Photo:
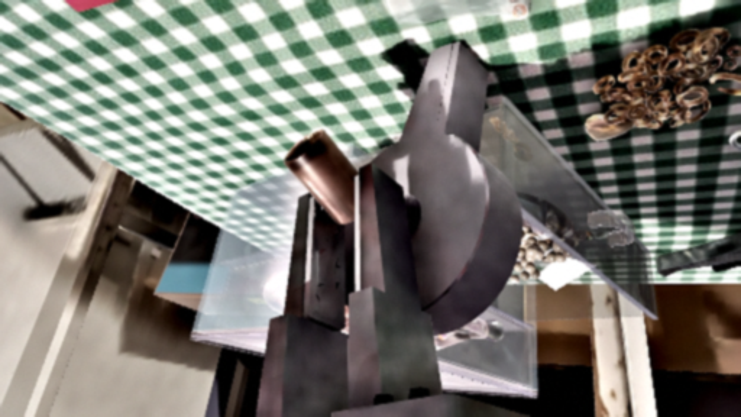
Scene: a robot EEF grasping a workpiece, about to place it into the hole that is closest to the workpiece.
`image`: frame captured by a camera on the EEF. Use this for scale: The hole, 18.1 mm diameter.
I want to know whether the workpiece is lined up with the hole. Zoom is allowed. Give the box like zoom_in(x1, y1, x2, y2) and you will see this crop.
zoom_in(220, 80, 450, 310)
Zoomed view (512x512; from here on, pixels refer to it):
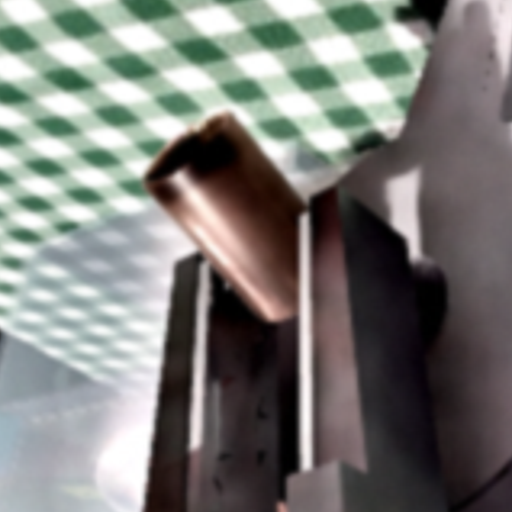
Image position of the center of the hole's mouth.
(396, 313)
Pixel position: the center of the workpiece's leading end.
(303, 286)
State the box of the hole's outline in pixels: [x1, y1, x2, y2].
[348, 255, 447, 375]
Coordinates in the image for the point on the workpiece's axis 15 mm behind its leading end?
(236, 207)
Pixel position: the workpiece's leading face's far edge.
(281, 277)
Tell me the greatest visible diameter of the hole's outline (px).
129
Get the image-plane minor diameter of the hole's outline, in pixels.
87
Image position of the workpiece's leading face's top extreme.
(342, 249)
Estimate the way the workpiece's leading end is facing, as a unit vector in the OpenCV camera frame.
[0.58, 0.70, 0.42]
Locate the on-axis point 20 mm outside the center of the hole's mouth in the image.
(297, 257)
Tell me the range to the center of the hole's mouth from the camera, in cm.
14.9 cm
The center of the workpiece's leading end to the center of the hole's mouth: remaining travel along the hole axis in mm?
12 mm
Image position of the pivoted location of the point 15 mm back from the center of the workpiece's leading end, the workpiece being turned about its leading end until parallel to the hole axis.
(223, 242)
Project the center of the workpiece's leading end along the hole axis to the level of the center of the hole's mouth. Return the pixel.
(361, 317)
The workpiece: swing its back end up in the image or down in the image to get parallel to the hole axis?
down
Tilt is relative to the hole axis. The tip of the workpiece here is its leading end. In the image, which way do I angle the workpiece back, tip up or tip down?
Tip up
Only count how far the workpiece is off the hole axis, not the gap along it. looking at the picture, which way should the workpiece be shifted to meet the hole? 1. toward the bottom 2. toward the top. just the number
2
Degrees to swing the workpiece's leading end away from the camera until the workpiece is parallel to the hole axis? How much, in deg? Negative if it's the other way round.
12.6
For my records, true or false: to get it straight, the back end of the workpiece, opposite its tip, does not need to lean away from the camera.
True
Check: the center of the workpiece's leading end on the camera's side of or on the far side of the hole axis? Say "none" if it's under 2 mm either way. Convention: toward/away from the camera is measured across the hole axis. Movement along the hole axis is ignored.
far side
